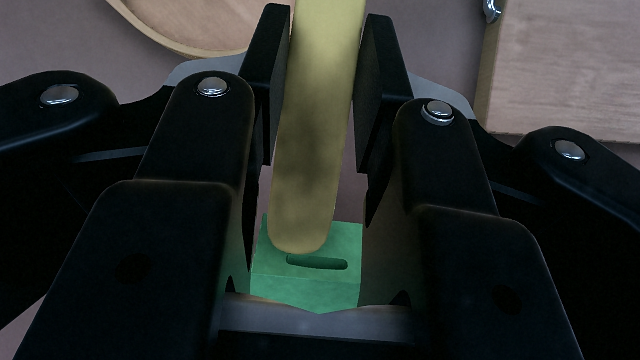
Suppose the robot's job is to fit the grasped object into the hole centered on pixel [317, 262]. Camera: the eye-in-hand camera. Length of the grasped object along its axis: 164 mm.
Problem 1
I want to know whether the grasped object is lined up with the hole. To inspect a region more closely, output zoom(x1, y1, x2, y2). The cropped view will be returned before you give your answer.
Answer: zoom(180, 70, 430, 320)
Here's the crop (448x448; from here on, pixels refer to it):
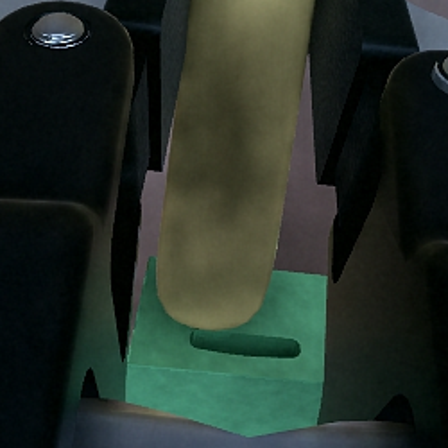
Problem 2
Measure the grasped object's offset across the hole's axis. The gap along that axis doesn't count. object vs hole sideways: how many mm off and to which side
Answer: 9.6 mm, left
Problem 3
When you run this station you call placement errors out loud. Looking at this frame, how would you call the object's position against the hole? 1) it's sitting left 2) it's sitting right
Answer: 1
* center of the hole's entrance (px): (245, 344)
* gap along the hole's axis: 0.9 mm
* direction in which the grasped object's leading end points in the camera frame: [-0.15, 0.81, 0.57]
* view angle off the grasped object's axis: 42 deg
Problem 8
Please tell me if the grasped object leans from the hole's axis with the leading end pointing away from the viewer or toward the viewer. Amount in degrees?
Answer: toward, 6 deg
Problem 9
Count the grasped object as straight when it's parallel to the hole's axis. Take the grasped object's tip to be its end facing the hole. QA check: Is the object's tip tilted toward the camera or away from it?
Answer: The tip is tilted 6° toward the camera.
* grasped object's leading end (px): (206, 326)
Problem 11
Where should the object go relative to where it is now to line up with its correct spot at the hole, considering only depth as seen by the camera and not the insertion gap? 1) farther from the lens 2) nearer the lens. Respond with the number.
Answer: 2
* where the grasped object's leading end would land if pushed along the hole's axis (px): (205, 329)
